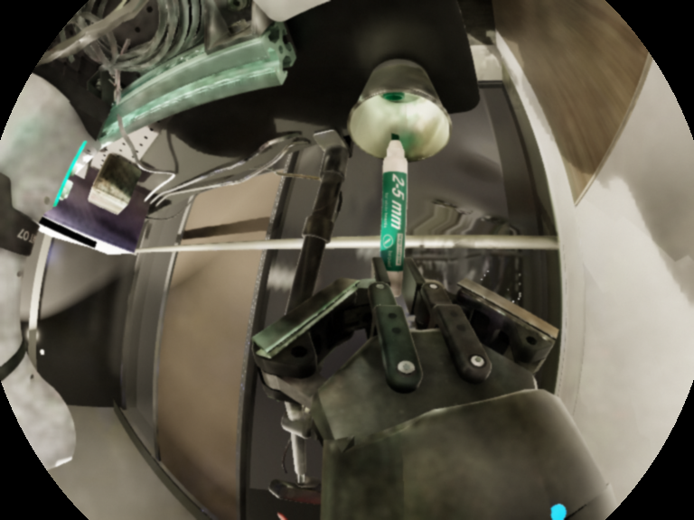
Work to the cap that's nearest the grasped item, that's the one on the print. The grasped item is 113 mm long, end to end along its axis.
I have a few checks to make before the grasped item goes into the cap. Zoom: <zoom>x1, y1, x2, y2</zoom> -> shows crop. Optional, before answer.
<zoom>300, 80, 420, 200</zoom>
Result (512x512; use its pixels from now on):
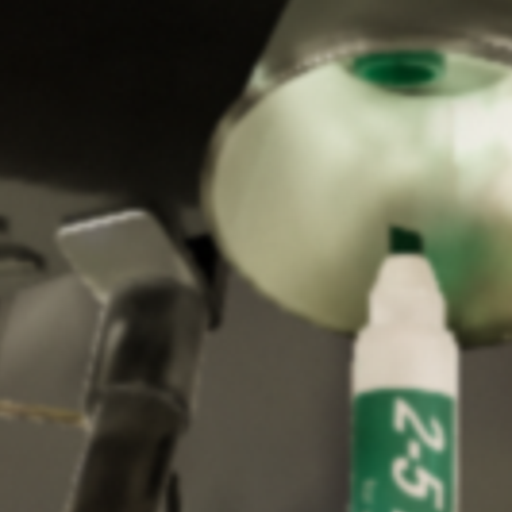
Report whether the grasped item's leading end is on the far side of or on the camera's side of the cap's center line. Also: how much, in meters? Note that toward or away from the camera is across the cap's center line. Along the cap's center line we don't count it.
Hard to tell from this view: probably between 0.0150 m to the camera's side and 0.0050 m to the camera's side. I'd look again from closer, or from another side.
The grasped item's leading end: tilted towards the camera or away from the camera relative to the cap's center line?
away
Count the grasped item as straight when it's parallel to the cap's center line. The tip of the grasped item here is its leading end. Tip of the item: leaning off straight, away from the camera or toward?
Away
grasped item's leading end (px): (402, 226)
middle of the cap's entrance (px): (400, 74)
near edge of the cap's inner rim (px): (399, 63)
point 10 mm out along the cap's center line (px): (401, 126)
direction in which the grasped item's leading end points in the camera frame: [0.04, -0.99, -0.10]
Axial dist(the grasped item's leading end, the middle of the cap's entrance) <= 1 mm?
no
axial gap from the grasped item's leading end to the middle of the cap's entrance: 0.0297 m
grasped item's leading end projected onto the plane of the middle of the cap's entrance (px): (399, 61)
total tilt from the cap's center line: 13 degrees
